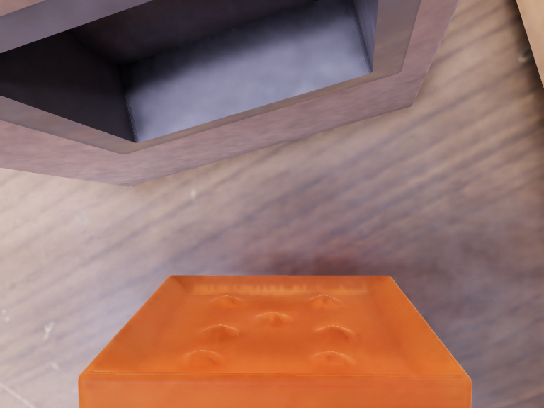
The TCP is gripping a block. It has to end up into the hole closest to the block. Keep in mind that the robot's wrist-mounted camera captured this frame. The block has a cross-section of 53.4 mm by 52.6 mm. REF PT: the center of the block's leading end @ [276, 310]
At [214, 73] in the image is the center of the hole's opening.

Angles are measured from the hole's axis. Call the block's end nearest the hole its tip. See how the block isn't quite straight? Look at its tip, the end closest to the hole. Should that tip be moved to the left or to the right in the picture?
Left
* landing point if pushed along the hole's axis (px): [223, 96]

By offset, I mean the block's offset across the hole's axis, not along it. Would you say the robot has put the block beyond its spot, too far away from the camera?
Yes
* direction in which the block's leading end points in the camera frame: [-0.01, -0.99, -0.12]
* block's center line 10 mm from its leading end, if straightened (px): [289, 364]
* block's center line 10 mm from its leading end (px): [276, 362]

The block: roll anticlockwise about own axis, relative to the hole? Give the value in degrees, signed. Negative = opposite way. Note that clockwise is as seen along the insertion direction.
-7

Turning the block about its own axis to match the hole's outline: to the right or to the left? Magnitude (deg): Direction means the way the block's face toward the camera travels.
7° left

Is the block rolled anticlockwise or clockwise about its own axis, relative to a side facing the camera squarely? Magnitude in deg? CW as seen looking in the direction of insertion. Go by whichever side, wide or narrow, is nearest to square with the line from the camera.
1° anticlockwise

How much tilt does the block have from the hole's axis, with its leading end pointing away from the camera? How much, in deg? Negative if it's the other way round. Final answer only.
-12

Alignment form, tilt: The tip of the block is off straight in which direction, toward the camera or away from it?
The tip is off straight by 12° toward the camera.
